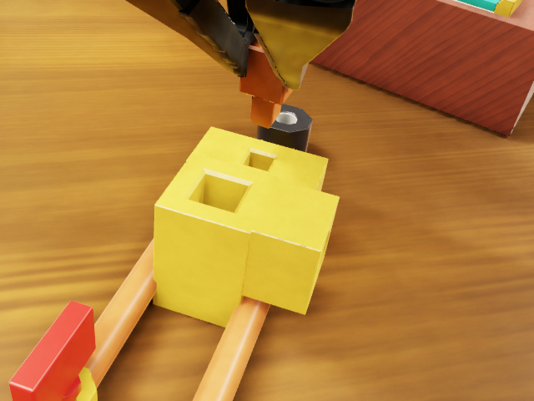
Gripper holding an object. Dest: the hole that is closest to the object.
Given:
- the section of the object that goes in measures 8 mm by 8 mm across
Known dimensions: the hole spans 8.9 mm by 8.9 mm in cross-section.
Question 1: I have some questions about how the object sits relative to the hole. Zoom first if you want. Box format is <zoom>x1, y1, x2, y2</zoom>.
<zoom>180, 10, 360, 190</zoom>
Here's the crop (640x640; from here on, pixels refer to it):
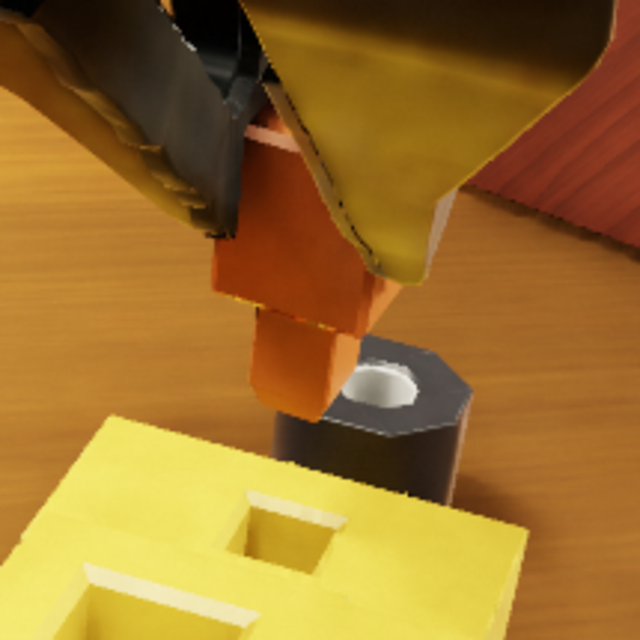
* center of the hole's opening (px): (281, 532)
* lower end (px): (299, 400)
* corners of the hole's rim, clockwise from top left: (249, 493), (343, 519), (315, 572), (218, 545)
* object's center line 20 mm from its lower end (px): (324, 213)
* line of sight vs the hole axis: 55°
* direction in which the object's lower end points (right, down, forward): [-0.11, 0.74, 0.66]
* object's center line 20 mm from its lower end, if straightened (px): (327, 208)
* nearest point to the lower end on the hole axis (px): (296, 432)
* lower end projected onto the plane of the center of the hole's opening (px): (284, 500)
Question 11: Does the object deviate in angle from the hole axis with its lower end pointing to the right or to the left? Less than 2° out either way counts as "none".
none
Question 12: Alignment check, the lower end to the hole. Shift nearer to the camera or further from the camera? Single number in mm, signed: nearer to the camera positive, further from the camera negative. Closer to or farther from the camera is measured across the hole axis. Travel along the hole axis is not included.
+5.6
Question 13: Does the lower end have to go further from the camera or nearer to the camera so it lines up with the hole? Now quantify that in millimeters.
nearer, 5.6 mm
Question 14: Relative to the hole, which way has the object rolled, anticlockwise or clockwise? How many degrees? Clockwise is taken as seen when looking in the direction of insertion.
clockwise, 5°
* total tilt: 3°
